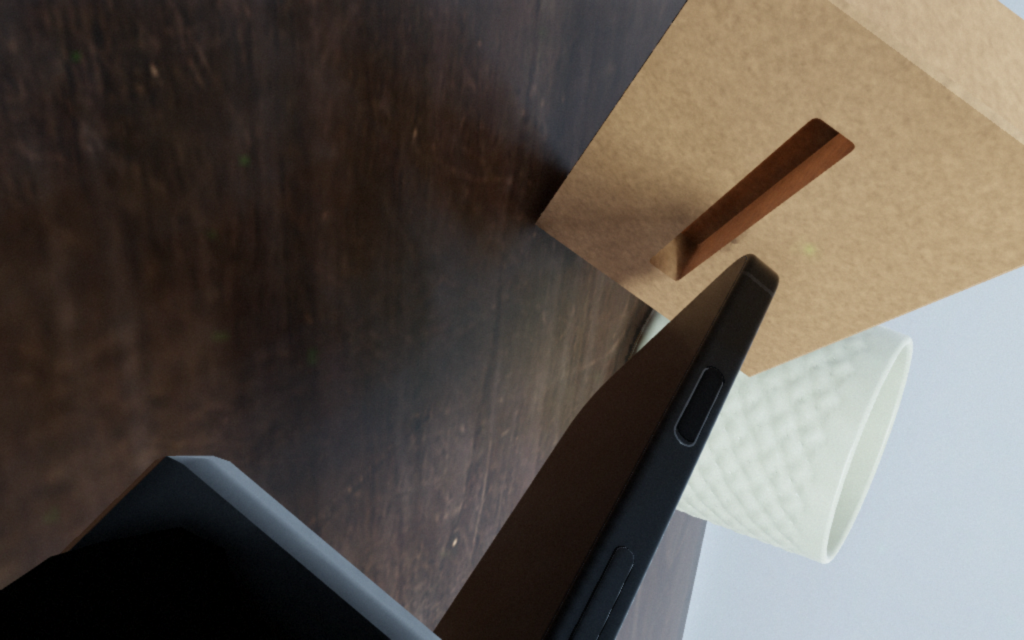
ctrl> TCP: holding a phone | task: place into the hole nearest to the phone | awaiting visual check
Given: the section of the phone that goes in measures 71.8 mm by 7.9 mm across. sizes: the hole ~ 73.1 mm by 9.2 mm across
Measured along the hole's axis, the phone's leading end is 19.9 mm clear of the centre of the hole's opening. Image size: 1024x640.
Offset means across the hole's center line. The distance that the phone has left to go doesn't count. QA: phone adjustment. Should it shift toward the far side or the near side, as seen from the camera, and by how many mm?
Near side, 25.0 mm

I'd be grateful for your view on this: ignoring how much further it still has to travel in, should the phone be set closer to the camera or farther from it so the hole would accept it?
closer

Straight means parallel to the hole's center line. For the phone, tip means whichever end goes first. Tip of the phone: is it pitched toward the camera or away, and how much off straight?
Away, 23.8°

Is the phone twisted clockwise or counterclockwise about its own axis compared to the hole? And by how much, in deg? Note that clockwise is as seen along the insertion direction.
Counterclockwise, 0.2°
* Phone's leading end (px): (675, 338)
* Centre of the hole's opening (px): (732, 215)
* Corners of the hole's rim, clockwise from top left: (647, 261), (815, 115), (858, 146), (676, 282)
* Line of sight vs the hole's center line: 54.4°
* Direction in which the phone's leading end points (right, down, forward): [0.47, -0.54, 0.70]
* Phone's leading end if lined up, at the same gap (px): (691, 284)
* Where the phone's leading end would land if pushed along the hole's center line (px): (712, 274)
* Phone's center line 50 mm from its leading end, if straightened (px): (568, 521)
